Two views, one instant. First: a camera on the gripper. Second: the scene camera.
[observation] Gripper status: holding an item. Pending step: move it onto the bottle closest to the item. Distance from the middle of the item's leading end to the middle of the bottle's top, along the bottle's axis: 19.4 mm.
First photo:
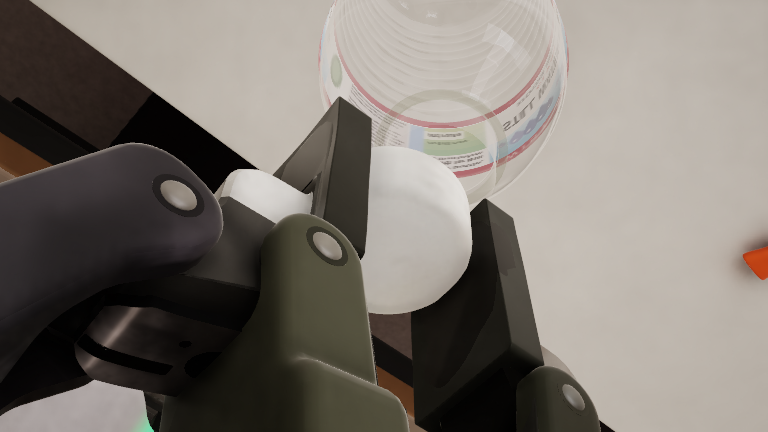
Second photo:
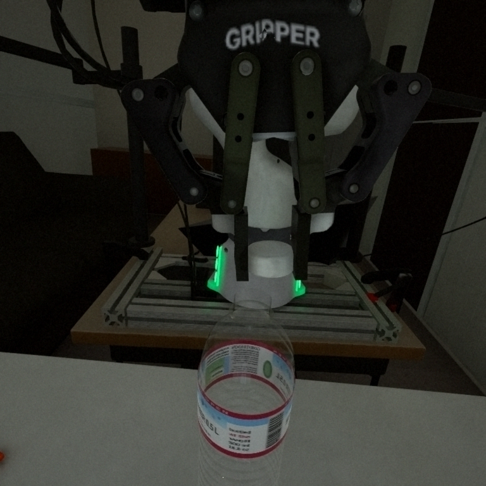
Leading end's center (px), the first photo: (387, 215)
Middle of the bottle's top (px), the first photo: (438, 176)
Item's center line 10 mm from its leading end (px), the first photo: (387, 249)
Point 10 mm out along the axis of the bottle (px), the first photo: (437, 202)
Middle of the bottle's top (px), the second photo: (253, 297)
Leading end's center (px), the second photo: (269, 266)
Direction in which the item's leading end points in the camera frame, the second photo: [0.02, 0.93, 0.37]
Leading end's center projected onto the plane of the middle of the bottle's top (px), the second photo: (266, 295)
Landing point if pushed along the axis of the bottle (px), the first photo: (396, 163)
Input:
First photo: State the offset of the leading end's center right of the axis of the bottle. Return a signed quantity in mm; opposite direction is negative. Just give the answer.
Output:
-8.5
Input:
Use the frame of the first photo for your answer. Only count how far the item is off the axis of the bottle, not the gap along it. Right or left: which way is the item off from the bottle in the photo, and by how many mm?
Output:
Left, 8.5 mm
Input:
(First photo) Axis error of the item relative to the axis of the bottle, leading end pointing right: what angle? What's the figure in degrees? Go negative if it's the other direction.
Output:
-5
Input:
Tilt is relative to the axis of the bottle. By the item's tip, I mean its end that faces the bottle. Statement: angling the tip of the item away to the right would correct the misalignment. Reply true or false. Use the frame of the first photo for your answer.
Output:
true
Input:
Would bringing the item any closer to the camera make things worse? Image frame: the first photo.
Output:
Yes
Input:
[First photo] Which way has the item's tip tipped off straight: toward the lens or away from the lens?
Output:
Toward the lens, by 2°.
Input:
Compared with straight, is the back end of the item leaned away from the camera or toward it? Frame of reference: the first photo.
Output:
Away from the camera
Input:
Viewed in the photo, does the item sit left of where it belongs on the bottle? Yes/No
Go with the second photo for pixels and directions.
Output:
No
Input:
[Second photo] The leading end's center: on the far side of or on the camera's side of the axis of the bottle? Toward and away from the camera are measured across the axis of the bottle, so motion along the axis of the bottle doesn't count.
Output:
Far side
